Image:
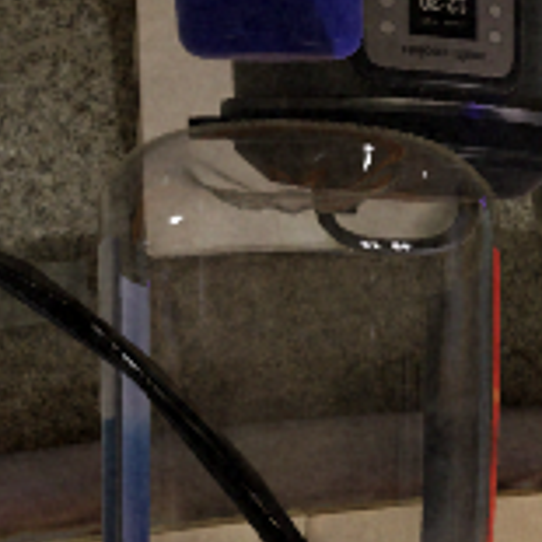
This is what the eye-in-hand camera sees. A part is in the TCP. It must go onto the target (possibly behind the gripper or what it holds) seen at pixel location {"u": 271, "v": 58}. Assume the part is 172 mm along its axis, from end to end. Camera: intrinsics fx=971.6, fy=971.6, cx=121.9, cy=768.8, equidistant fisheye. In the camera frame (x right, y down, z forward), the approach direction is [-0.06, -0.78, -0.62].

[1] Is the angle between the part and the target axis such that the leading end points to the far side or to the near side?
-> far side
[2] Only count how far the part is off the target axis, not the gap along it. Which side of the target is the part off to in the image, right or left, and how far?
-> Right, 3.1 mm
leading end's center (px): (293, 163)
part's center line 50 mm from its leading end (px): (294, 455)
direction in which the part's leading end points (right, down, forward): [-0.01, -0.95, -0.32]
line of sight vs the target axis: 87 deg
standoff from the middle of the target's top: 18.6 mm
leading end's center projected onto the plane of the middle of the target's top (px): (290, 55)
